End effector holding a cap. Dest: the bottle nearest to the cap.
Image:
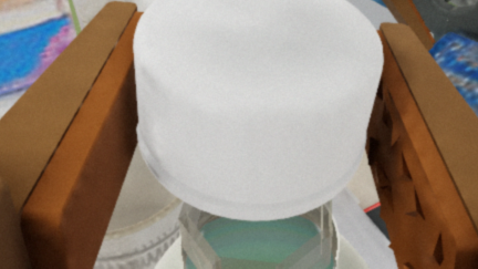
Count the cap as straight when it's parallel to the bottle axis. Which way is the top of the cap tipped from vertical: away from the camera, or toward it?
toward
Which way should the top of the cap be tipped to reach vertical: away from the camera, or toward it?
away
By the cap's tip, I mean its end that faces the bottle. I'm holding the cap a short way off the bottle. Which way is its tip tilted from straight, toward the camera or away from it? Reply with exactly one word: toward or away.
away
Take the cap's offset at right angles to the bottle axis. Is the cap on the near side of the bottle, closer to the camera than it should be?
Yes
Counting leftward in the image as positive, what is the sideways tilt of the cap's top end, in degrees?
-5.3°
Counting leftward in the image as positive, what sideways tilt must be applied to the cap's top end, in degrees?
5.3°
